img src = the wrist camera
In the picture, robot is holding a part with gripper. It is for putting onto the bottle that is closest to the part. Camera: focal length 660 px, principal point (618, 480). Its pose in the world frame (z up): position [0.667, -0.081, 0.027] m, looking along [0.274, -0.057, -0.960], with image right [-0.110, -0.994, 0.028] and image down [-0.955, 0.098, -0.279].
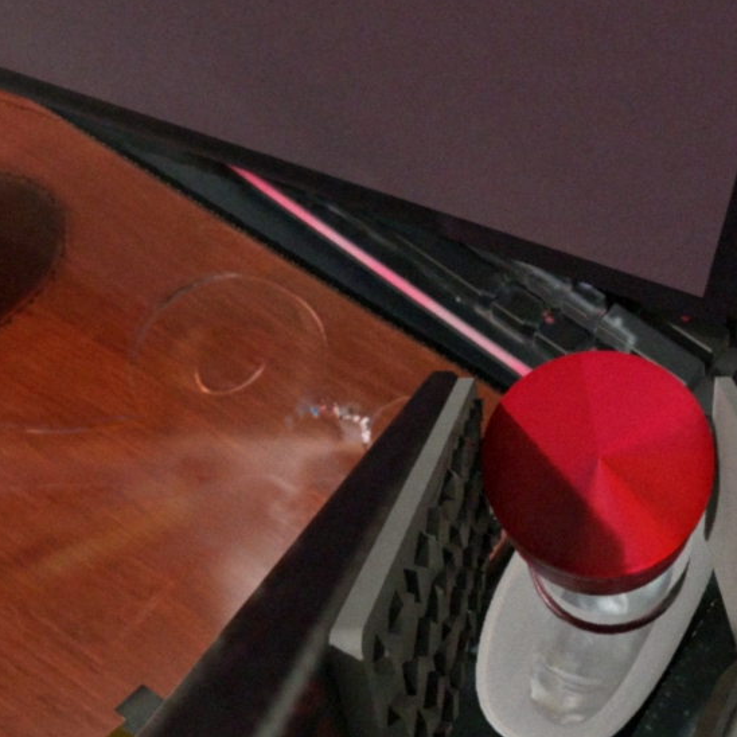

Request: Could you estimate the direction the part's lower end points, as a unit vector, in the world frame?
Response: [0.00, 0.00, -1.00]
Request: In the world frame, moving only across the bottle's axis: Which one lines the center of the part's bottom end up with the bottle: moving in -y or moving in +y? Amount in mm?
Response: -y, 1.1 mm
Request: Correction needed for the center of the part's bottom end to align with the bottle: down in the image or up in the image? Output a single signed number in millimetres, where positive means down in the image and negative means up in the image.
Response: 5.2
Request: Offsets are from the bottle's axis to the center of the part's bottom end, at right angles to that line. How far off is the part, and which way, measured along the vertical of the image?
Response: 5.2 mm toward the top
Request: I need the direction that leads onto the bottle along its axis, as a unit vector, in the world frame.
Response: [0.00, 0.00, -1.00]
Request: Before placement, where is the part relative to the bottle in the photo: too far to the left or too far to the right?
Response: It's too far to the left.
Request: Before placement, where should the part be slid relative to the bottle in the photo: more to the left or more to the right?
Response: It should be slid more to the right.
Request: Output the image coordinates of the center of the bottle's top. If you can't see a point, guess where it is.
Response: (610, 530)
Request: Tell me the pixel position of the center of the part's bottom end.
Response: (599, 493)
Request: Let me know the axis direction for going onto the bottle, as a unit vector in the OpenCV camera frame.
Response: [-0.03, 0.28, 0.96]
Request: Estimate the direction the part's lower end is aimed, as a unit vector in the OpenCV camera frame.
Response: [-0.03, 0.27, 0.96]
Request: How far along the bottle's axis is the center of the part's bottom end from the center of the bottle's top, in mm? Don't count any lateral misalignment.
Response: Hard to tell when looking along the axis: about 1 to 12 mm. A side view would settle it.
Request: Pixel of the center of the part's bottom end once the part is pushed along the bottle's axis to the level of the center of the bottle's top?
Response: (599, 497)
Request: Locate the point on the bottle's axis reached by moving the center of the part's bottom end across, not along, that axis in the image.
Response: (610, 527)
